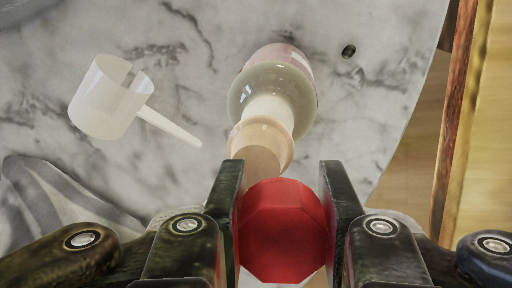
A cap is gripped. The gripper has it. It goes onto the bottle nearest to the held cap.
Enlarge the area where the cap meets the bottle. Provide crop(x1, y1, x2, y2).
crop(220, 90, 410, 280)
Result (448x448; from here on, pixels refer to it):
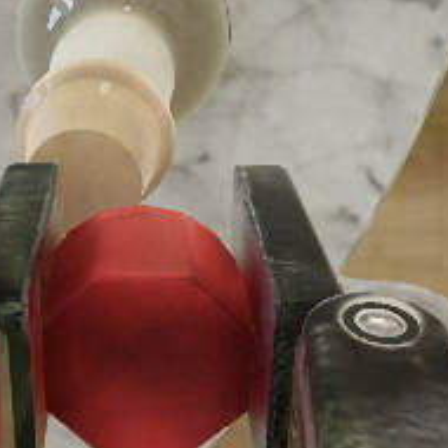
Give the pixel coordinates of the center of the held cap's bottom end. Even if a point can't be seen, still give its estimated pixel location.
[141, 294]
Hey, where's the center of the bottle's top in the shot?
[82, 185]
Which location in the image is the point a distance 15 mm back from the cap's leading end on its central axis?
[143, 372]
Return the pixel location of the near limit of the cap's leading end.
[158, 205]
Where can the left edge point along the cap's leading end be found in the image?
[41, 280]
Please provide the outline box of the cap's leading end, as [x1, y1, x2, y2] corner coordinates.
[42, 204, 242, 376]
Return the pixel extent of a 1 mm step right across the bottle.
6.8
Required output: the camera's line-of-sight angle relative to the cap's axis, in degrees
32.5 degrees
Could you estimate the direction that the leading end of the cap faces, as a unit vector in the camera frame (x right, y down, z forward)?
[0.04, -0.38, 0.92]
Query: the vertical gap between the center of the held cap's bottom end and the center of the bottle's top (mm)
27.7 mm
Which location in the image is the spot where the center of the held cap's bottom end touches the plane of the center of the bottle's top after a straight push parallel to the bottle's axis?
[149, 199]
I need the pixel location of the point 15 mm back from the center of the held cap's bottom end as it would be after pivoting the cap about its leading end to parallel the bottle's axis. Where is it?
[135, 366]
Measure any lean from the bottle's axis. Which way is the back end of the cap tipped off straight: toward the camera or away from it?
The back end is tipped away from the camera.
